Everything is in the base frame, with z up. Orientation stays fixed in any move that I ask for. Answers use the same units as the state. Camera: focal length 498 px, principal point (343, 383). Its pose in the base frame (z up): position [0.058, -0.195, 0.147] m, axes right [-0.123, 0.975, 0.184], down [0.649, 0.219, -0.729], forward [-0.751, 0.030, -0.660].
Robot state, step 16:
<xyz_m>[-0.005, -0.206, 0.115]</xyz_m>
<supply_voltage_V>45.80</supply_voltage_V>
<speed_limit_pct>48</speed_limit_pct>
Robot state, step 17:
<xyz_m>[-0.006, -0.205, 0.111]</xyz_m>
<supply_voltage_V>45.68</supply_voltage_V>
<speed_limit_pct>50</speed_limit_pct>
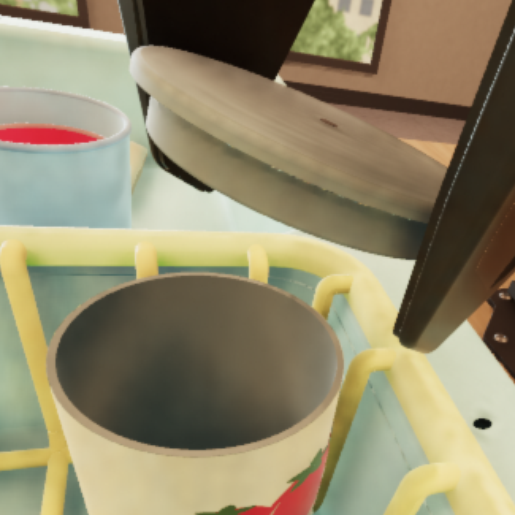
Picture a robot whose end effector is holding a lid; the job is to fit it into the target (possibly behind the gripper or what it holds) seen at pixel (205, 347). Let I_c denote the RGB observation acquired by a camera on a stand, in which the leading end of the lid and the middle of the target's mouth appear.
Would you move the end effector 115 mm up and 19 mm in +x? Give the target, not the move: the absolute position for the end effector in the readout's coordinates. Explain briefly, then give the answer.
Now at [-0.006, -0.205, 0.111]
Move by [0.019, 0.000, 0.115]
x: -0.006 + 0.019 = 0.013
y: -0.205 + 0.000 = -0.205
z: 0.111 + 0.115 = 0.226
Answer: [0.013, -0.205, 0.226]
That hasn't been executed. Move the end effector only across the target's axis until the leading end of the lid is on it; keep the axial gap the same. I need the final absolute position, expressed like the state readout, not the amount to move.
[0.001, -0.217, 0.111]
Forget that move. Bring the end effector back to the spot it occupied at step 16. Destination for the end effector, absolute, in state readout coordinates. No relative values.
[-0.005, -0.206, 0.115]
